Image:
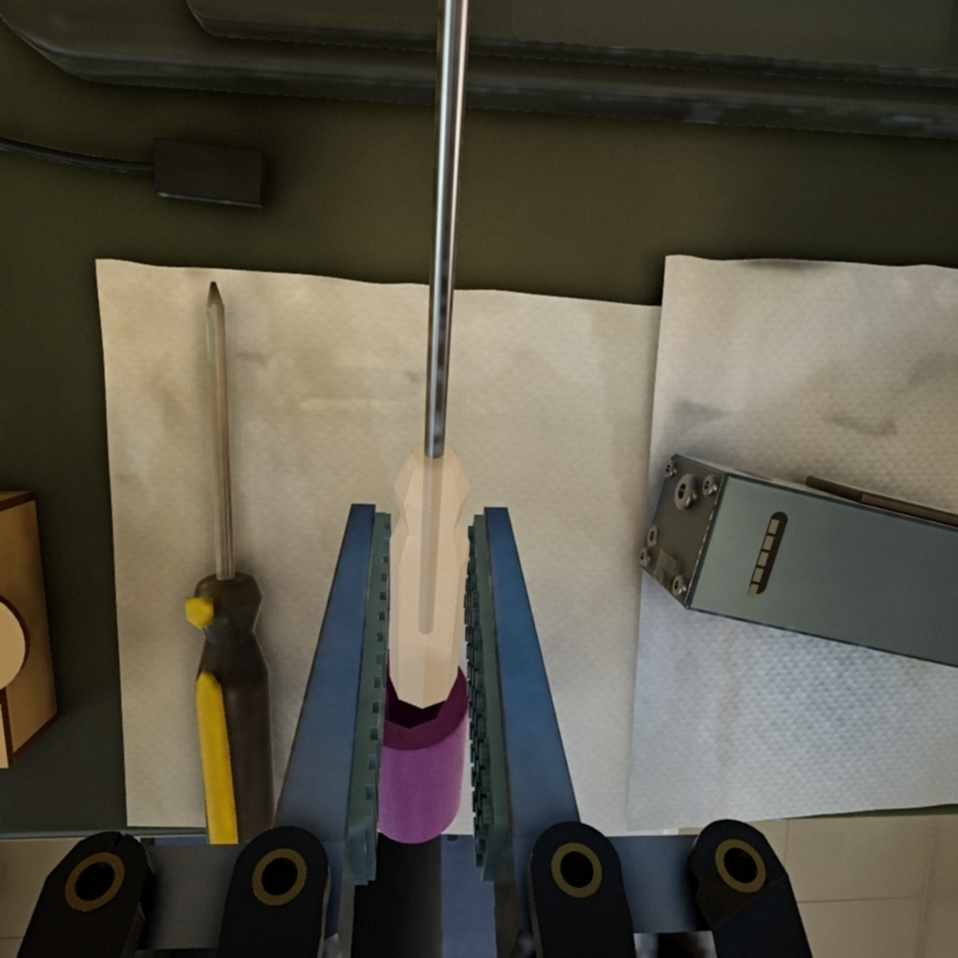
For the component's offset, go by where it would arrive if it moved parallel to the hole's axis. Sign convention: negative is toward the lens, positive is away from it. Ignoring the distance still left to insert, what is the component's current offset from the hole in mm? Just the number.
-1
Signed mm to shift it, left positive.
3 mm
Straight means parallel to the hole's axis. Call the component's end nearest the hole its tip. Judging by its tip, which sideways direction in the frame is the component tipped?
Left
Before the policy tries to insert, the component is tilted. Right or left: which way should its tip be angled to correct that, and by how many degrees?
Right, 2 degrees
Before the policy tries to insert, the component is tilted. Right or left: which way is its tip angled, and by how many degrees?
Left, 2 degrees
